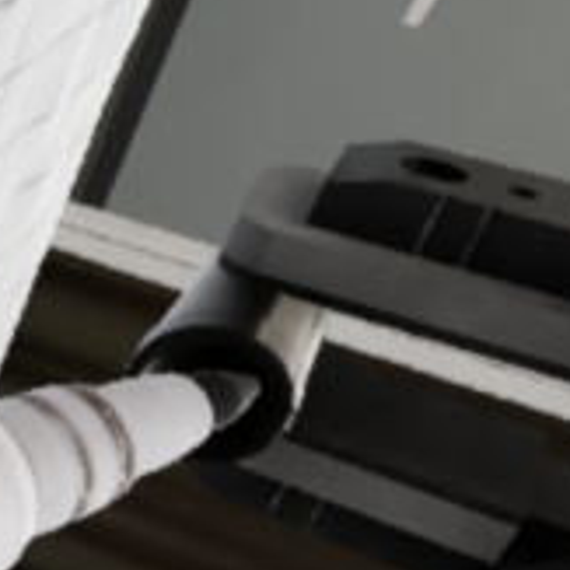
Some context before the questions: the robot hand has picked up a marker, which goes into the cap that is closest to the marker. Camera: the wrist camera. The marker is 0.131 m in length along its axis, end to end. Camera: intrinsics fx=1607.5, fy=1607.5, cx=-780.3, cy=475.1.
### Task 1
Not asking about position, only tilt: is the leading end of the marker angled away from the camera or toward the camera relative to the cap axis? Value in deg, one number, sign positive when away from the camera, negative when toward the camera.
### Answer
-13

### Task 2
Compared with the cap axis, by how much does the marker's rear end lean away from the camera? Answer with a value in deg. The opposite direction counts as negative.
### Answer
+13

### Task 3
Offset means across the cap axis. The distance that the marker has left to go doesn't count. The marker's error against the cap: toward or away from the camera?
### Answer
Toward

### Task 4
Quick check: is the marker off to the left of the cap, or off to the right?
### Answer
It's off to the right.

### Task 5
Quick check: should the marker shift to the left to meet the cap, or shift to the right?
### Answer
It should shift to the left.

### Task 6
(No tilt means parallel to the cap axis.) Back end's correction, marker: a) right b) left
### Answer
a

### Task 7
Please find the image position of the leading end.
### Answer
(253, 384)

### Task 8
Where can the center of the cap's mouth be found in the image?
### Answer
(203, 398)

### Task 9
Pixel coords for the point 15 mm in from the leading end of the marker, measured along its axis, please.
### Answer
(115, 432)

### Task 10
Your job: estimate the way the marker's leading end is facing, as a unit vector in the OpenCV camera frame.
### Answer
[0.93, -0.30, 0.20]

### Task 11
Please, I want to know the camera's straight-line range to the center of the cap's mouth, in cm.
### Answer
20.1 cm

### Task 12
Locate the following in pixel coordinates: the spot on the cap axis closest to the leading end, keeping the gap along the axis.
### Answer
(144, 501)

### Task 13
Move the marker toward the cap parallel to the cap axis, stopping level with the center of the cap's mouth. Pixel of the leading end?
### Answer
(306, 286)
